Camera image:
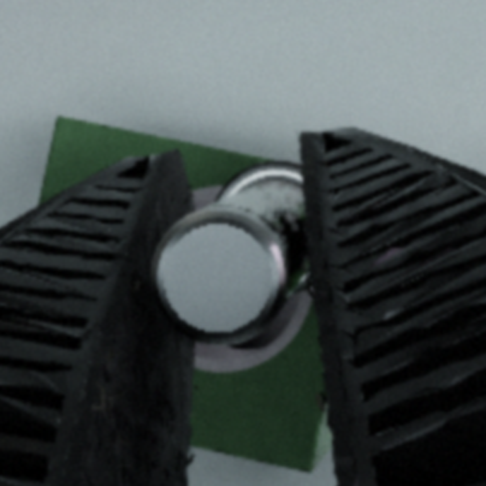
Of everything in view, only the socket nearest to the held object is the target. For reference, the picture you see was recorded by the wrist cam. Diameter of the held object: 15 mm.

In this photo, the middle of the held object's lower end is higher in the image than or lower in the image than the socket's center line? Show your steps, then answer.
Leading end at (277, 227), socket at (221, 278)
Gap along the axis ≈ 2.5 mm
Pushed straight in, it lands at (280, 227)
Its miss has a component of 51.4 px up in the image
Scale that way ≈ 8.84 px/mm
Offset = 51.4 / 8.84 = 5.8 mm
So: Higher
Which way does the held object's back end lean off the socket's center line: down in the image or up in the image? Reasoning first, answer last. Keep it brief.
Leading end at (277, 227)
50 mm back along its center line: (228, 269)
If it were straight, that would be at (193, 224)
The difference has a component of 45.0 px down in the image
At about 12.38 px/mm, that's 45.0 / 12.38 = 3.6 mm
Its back end leans asin(3.6 / 50) = 4° that way, so its leading end points up in the image
So: Down
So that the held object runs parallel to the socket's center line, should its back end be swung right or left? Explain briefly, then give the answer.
Leading end at (277, 227)
50 mm back along its center line: (228, 269)
If it were straight, that would be at (193, 224)
The difference has a component of 35.2 px right
At about 12.21 px/mm, that's 35.2 / 12.21 = 2.9 mm
Its back end leans asin(2.9 / 50) = 3° that way, so its leading end points left
So: Left
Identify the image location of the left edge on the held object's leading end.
(210, 227)
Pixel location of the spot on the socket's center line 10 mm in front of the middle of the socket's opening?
(205, 281)
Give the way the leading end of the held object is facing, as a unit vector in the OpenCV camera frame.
[0.03, -0.01, 1.00]
